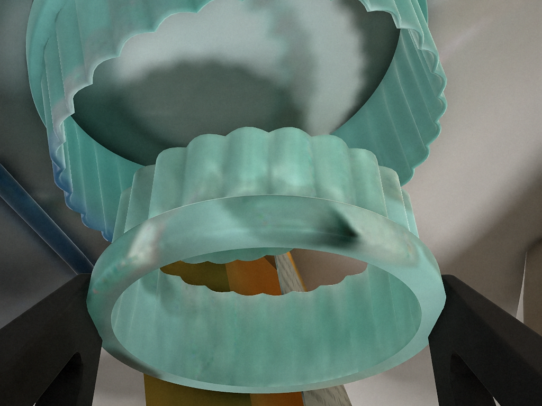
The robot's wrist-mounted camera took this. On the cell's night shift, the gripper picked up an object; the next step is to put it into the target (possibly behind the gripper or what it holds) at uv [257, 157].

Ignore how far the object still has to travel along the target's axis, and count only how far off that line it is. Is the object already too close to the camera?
No
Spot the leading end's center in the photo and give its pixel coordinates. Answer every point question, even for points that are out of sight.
[265, 227]
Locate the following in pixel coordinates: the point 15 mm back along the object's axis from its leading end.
[266, 288]
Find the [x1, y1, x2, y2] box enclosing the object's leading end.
[117, 124, 411, 296]
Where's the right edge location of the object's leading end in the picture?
[413, 212]
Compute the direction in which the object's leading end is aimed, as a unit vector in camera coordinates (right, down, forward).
[-0.02, -0.80, 0.60]
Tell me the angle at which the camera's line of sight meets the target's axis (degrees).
48
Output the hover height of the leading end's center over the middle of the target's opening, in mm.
9
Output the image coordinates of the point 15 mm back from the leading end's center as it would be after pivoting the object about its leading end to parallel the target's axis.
[279, 286]
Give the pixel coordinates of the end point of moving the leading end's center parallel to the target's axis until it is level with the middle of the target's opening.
[256, 194]
